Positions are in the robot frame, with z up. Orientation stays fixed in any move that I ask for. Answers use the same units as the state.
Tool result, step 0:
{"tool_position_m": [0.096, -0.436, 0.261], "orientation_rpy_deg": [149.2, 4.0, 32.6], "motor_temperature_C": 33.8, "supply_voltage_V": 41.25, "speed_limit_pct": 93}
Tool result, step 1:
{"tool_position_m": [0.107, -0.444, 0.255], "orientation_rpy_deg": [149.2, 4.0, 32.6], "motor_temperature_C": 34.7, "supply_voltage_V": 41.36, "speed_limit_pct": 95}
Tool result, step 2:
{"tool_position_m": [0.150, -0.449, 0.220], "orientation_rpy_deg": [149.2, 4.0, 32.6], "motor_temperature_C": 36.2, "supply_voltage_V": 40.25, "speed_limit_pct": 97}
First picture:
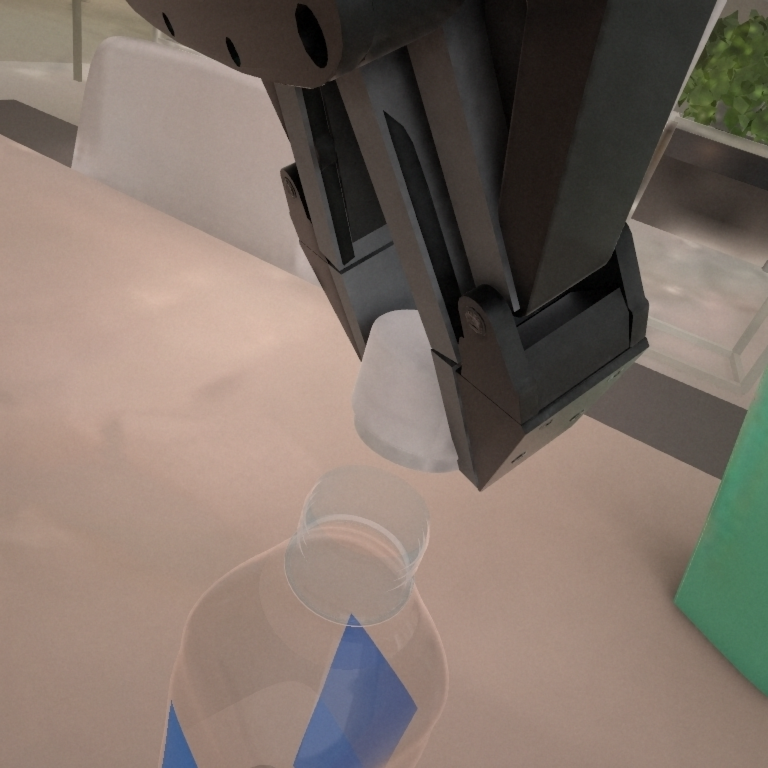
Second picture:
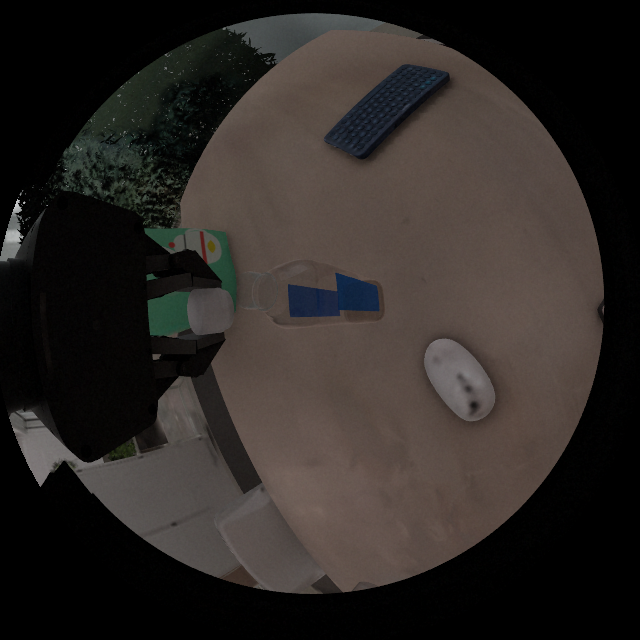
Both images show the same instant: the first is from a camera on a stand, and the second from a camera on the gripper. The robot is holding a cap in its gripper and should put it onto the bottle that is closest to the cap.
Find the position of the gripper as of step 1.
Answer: [0.107, -0.444, 0.255]
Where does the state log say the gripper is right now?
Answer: [0.150, -0.449, 0.220]
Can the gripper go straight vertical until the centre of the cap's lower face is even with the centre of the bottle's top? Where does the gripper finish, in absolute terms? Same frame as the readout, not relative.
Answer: [0.150, -0.449, 0.213]
